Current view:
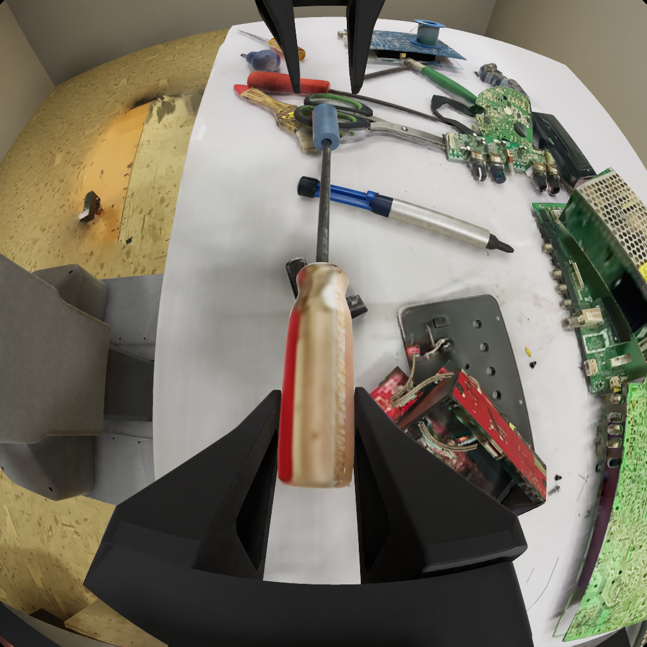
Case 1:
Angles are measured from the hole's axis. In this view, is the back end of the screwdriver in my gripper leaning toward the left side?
Yes

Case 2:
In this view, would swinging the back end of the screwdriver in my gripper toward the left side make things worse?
Yes

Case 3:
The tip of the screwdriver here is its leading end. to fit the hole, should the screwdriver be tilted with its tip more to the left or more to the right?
left

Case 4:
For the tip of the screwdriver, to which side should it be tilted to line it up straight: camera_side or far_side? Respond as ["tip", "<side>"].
["tip", "camera_side"]

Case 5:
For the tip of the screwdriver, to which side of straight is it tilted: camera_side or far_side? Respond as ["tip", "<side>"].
["tip", "far_side"]
